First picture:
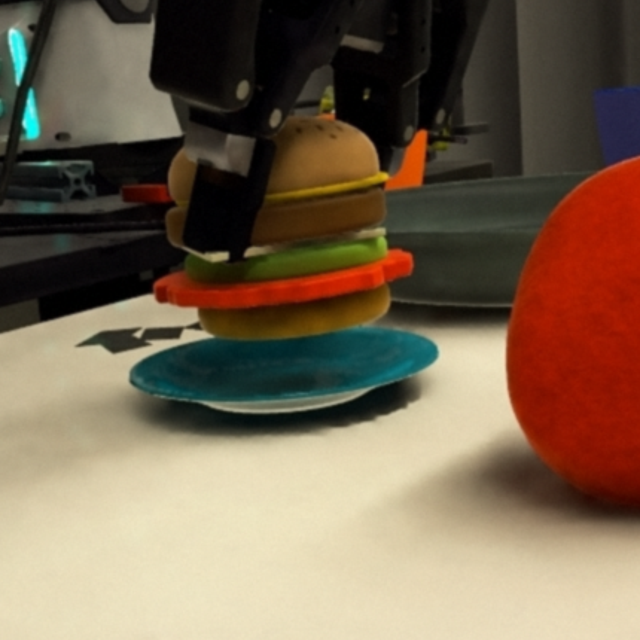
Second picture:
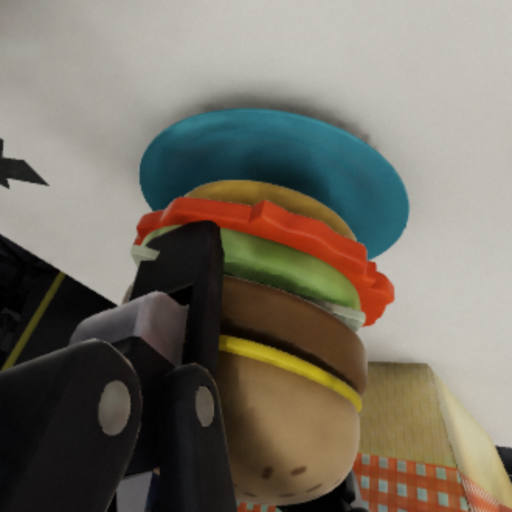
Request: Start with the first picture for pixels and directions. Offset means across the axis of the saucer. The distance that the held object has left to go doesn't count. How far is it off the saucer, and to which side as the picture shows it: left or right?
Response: 4.8 mm to the right

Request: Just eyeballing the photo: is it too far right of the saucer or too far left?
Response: It's too far right.

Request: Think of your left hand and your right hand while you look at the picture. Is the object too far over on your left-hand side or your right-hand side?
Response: It's too far over on the right-hand side.

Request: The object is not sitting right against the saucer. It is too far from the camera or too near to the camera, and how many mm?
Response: Too far from the camera, by 1.8 mm.

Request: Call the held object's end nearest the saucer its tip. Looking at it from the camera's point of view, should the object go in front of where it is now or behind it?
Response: front
